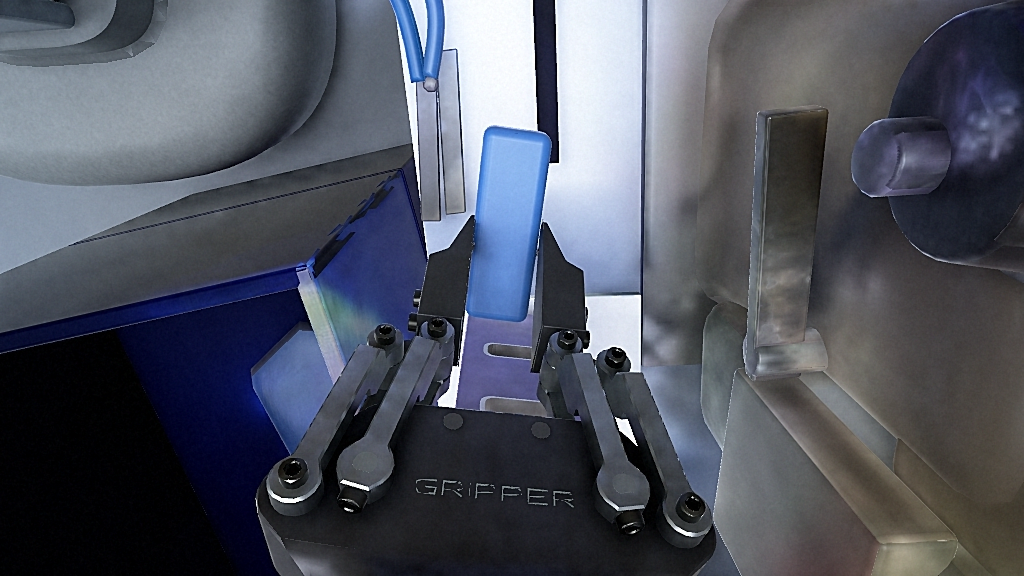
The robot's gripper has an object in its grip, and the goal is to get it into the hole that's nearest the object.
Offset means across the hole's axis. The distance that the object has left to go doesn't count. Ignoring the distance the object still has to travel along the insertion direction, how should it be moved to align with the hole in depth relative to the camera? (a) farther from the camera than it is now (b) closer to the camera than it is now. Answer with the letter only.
b

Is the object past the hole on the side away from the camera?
Yes

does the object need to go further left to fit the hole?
no
